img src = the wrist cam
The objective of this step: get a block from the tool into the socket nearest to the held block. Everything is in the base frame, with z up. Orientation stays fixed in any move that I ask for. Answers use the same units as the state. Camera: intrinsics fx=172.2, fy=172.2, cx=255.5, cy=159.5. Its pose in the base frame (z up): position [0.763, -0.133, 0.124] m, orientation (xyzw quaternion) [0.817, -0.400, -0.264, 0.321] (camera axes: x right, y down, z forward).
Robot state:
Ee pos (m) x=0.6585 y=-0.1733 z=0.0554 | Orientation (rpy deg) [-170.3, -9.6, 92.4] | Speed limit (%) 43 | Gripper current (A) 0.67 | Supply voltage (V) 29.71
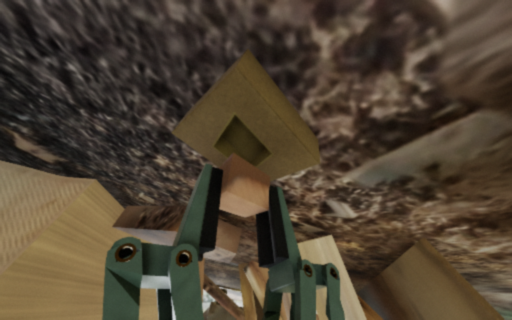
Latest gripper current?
0.67 A

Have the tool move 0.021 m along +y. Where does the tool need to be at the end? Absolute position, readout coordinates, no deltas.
x=0.6585 y=-0.1523 z=0.0554
